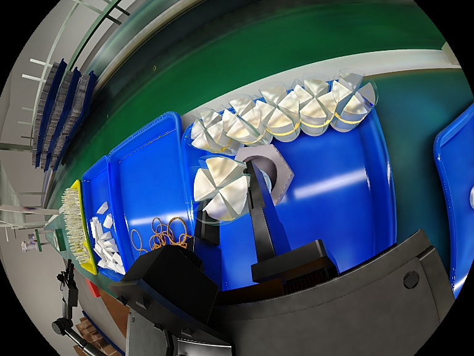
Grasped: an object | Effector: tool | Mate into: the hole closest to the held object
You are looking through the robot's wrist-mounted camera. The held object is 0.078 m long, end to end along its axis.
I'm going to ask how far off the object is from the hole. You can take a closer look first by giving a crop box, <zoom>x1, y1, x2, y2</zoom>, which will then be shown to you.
<zoom>170, 150, 280, 260</zoom>
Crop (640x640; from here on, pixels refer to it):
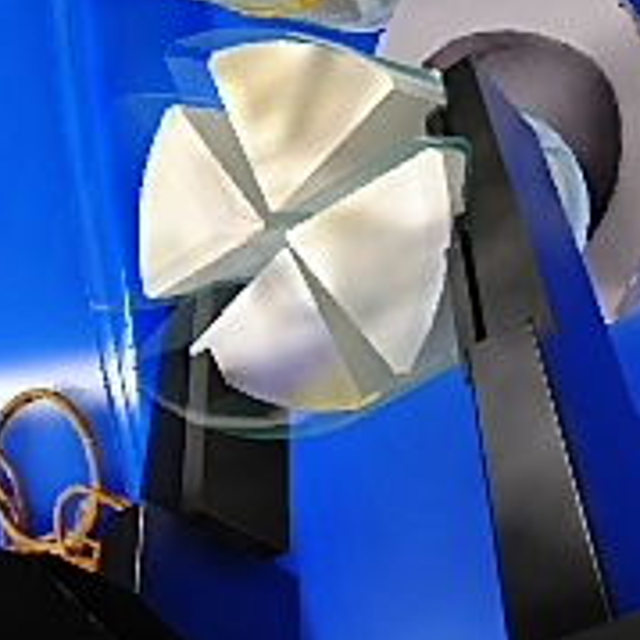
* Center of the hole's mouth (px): [505, 147]
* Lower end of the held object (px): [486, 211]
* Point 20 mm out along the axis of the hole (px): [469, 143]
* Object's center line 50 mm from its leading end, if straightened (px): [364, 222]
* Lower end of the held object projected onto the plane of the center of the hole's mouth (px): [500, 210]
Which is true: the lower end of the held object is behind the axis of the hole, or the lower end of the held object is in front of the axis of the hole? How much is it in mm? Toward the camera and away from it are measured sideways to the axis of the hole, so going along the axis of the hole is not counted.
Behind, 0.7 mm
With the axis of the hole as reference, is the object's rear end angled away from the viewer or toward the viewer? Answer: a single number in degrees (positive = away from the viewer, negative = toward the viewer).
1
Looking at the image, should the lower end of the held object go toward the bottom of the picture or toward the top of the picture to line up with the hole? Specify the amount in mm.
Up, 11.1 mm
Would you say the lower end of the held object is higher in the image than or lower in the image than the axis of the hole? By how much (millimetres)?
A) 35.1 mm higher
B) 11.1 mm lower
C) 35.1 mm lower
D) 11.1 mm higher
B
